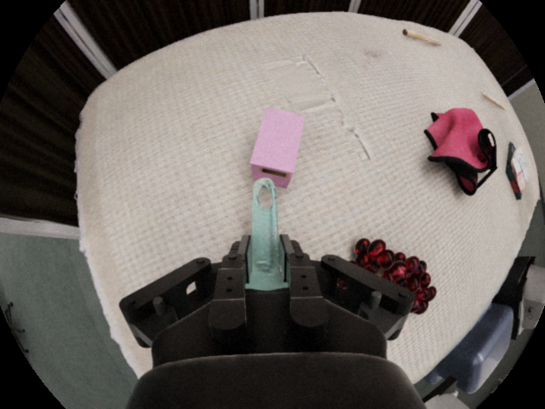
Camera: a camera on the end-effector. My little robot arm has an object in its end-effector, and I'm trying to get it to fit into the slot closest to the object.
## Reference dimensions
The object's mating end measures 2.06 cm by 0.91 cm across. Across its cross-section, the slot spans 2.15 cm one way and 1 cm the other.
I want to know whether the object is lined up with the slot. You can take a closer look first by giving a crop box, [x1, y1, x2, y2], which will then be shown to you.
[210, 150, 330, 270]
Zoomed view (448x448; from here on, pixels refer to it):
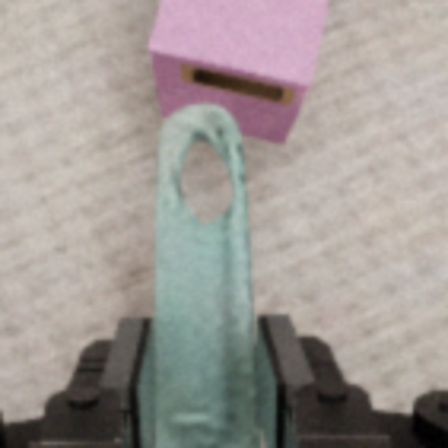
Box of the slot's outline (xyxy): [191, 67, 284, 101]

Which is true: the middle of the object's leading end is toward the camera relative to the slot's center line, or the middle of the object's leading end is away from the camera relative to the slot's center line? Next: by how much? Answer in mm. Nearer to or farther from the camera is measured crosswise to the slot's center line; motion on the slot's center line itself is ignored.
Unclear from this view: probably between 8.0 mm toward and 2.0 mm away. A closer look or another angle would help.

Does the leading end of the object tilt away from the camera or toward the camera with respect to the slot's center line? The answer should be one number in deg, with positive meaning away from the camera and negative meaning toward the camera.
0
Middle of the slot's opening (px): [237, 84]
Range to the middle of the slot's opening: 17.4 cm
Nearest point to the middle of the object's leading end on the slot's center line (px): [229, 118]

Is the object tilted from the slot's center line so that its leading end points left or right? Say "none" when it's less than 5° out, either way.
Left

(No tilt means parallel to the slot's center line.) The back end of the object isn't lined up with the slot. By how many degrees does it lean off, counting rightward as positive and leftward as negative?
+15°

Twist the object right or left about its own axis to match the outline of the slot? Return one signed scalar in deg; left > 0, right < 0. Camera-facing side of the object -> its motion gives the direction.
0
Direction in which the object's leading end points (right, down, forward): [-0.03, -0.99, 0.15]

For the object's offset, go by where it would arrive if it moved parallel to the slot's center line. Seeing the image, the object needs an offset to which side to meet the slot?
The right

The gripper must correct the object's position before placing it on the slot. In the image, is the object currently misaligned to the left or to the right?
To the left
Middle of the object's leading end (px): [200, 107]
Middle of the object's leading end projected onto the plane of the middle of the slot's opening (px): [209, 73]
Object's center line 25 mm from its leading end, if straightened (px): [174, 214]
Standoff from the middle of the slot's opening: 8.3 mm
